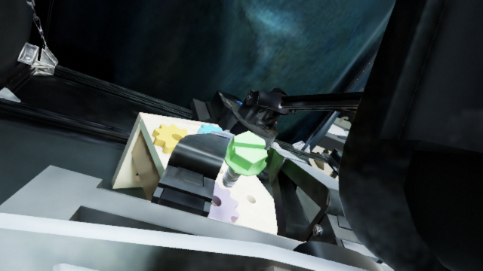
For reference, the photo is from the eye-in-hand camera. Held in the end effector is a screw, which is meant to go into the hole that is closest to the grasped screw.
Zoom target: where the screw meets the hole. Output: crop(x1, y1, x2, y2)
crop(170, 120, 280, 230)
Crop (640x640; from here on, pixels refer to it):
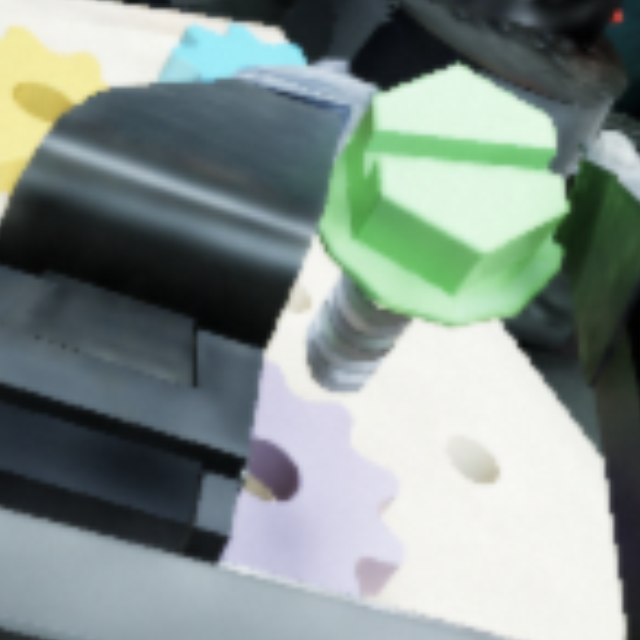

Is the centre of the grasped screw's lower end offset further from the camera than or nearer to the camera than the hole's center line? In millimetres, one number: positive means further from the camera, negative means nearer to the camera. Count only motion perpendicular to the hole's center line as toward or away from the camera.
-0.4

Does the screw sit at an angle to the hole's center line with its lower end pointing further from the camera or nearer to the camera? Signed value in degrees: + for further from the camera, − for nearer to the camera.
26

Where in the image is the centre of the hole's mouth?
[264, 468]

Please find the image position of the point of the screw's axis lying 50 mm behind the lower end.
[449, 196]

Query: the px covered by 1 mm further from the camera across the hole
4.1

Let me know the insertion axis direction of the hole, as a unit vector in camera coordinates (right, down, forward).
[-0.49, 0.78, 0.40]

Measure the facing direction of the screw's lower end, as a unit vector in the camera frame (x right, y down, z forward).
[-0.32, 0.57, 0.75]

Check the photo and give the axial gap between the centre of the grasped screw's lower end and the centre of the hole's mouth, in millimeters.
25.5 mm

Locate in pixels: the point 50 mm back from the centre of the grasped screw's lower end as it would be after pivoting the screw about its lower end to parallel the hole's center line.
[506, 114]

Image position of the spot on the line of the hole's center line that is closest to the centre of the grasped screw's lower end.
[337, 359]

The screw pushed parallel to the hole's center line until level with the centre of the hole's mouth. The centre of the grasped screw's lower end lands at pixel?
[264, 470]
